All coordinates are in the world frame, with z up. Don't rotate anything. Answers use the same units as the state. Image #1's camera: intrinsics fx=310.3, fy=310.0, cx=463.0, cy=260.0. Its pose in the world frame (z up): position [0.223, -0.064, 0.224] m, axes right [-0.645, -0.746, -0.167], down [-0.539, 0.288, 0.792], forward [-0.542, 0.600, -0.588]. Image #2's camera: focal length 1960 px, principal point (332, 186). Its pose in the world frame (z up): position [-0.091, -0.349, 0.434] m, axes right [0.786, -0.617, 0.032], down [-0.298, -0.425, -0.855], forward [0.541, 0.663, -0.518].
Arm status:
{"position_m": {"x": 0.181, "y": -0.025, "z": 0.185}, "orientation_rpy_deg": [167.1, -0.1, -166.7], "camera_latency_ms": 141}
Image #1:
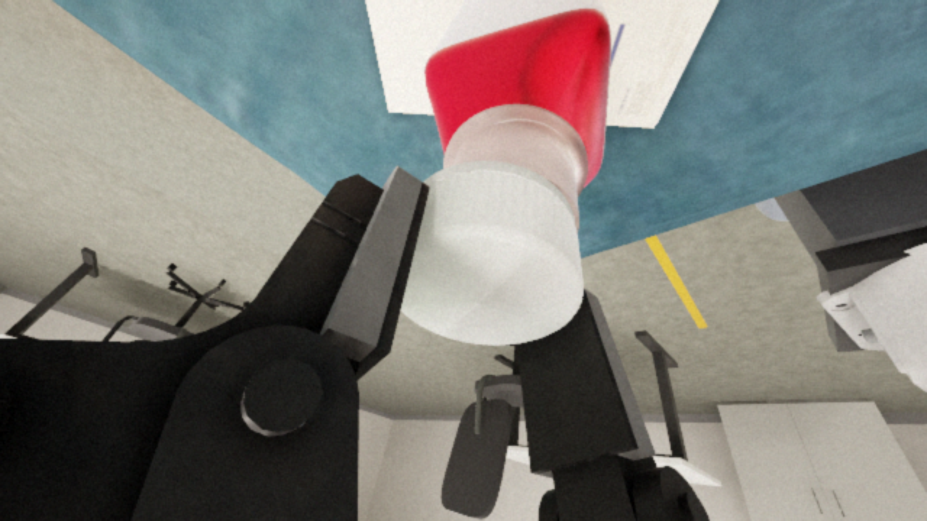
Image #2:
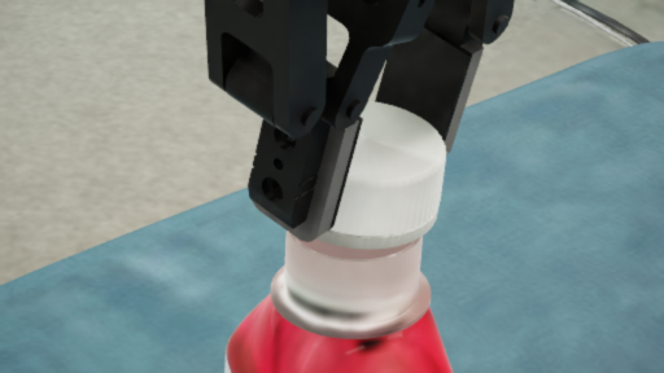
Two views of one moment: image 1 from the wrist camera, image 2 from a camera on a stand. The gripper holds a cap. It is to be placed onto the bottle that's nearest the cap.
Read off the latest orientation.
[167.1, -0.1, -166.7]

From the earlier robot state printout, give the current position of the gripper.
{"x": 0.181, "y": -0.025, "z": 0.185}

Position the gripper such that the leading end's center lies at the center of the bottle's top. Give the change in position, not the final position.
{"x": -0.003, "y": -0.003, "z": -0.003}
